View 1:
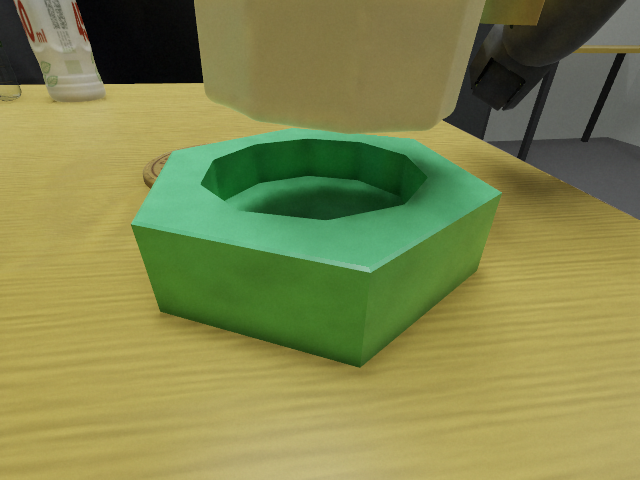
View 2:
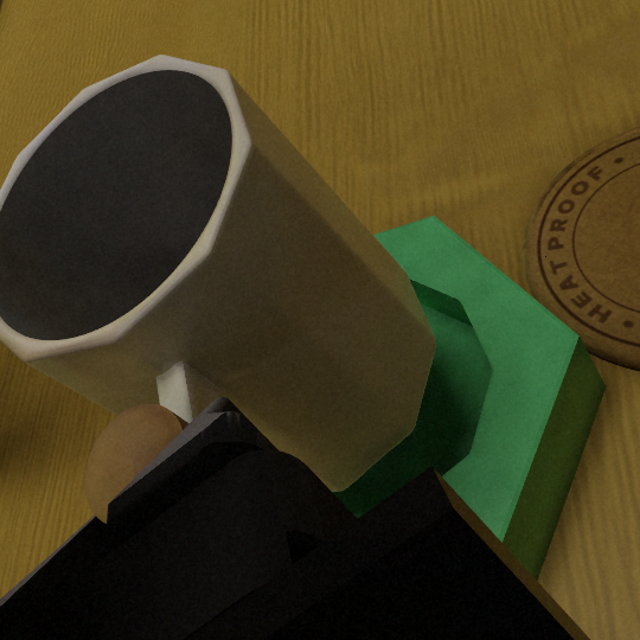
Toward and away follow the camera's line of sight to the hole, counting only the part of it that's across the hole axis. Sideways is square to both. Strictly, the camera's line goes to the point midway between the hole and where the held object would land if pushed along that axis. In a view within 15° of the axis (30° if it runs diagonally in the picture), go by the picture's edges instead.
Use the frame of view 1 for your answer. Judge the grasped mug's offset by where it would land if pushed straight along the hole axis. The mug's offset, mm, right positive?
5.5 mm
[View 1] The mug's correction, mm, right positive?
-5.5 mm
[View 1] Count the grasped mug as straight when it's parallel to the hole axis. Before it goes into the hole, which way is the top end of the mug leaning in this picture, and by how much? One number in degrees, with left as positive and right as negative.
-4°
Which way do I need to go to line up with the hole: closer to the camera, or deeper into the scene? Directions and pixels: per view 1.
Deeper into the scene.
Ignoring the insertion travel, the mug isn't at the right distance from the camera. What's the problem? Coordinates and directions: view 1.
It's too close to the camera.
